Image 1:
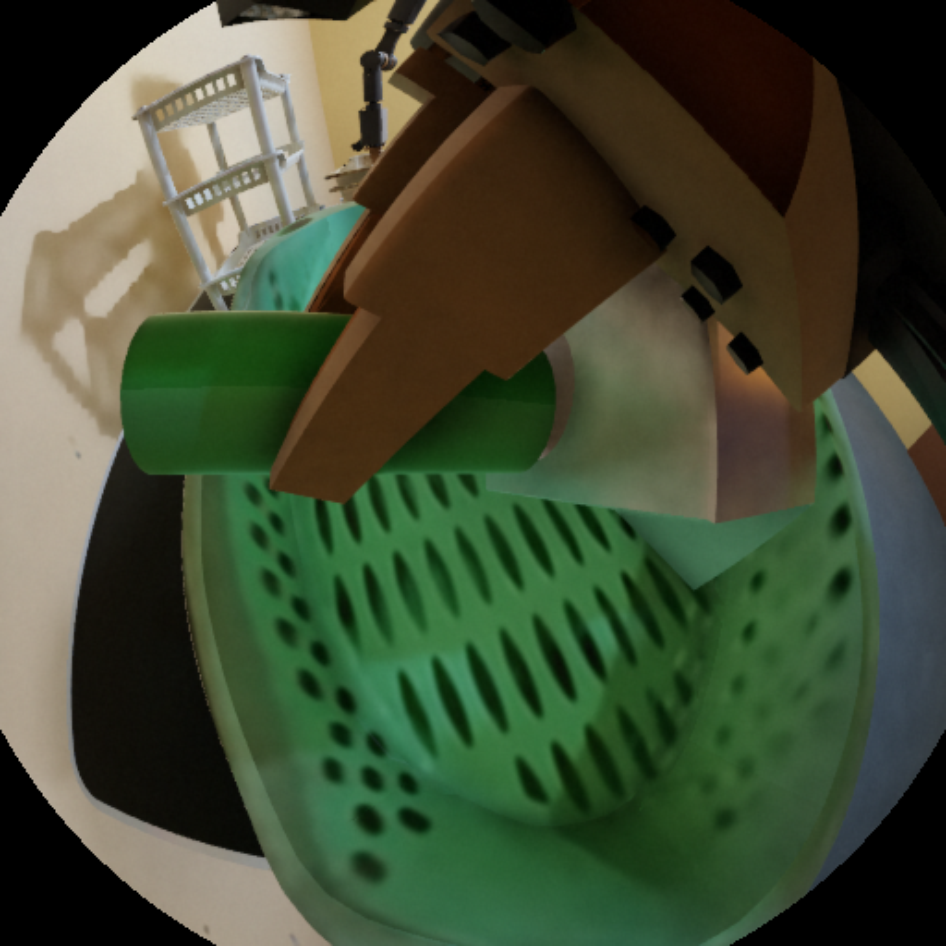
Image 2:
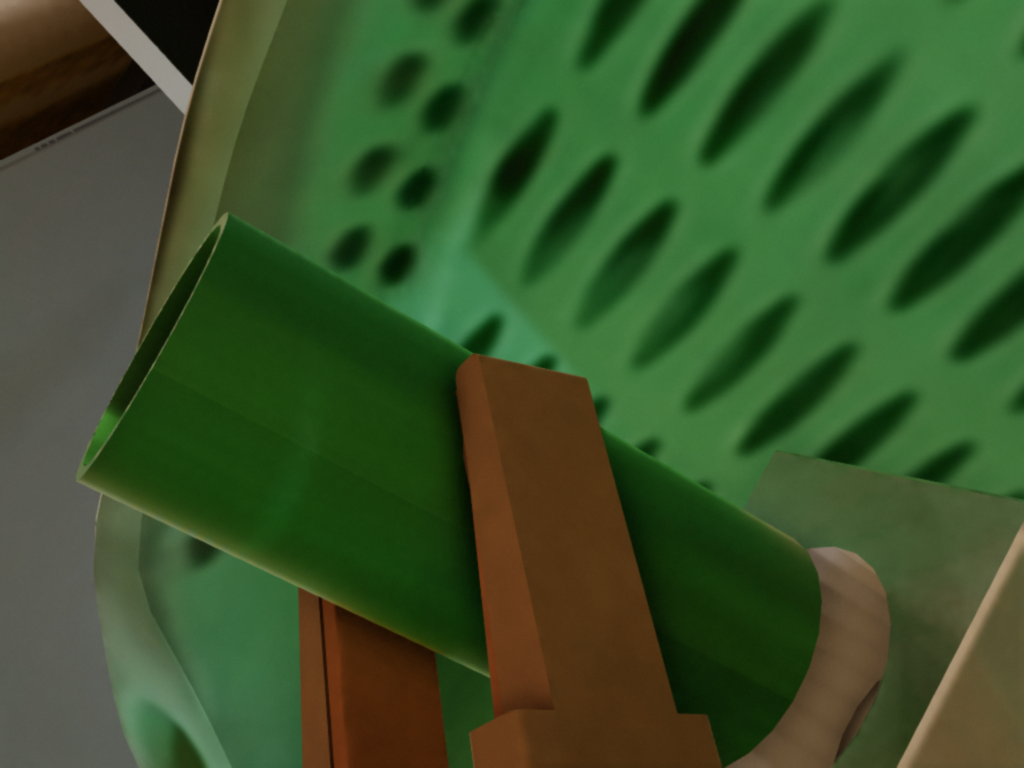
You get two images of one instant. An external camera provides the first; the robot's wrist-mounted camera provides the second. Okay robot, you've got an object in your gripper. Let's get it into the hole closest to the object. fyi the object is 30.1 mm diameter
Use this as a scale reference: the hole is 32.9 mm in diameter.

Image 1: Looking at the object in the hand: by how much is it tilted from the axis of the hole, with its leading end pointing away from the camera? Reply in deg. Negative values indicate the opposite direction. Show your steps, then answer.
If it were straight, the object would be seen about 63° from end-on
It's seen about 60° from end-on
Its tail end leans 63 - 60 = 3° toward the camera, so its leading end points away from the camera
=> 3
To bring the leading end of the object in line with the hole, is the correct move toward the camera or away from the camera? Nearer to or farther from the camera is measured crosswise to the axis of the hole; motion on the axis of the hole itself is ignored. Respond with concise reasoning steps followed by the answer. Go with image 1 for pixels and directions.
Image 1: leading end at (515, 406), hole at (532, 390)
Image 2: leading end at (730, 648), hole at (779, 671)
Let g be the gap along the axis, d the offset away from image 1's camera, and s the offset downward in image 1
s ≈ 4.1 mm
In image 1 it looks 3.3 mm out along the axis: 0.87 g + 0.49 d - 0.01 s = 3.3
In image 2 it looks 0.7 mm across the axis (down is positive): -0.99 d - 0.17 s = 0.7
Solving: g = 4.6 mm, d = -1.4 mm
=> Away
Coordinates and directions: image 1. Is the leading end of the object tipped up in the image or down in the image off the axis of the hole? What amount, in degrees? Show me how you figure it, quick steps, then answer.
Leading end at (515, 406)
50 mm back along its center line: (278, 392)
If it were straight, that would be at (280, 394)
The difference has a component of 1.7 px up in the image
At about 5.25 px/mm, that's 1.7 / 5.25 = 0.3 mm
Its tail end leans asin(0.3 / 50) = 0° that way
=> 0 deg
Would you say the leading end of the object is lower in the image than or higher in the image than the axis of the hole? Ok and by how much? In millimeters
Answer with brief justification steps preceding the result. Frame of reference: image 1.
Leading end at (515, 406), hole at (532, 390)
Gap along the axis ≈ 4.7 mm
Pushed straight in, it lands at (533, 407)
Its miss has a component of 17.5 px down in the image
Scale that way ≈ 4.3 px/mm
Offset = 17.5 / 4.3 = 4.1 mm
=> Lower, 4.1 mm
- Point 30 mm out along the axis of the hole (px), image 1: (403, 378)
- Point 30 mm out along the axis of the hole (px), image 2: (583, 551)
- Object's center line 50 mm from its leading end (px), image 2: (373, 460)
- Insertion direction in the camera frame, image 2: [0.79, 0.52, 0.33]
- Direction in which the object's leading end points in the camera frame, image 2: [0.82, 0.47, 0.33]
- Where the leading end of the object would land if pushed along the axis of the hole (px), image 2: (758, 665)
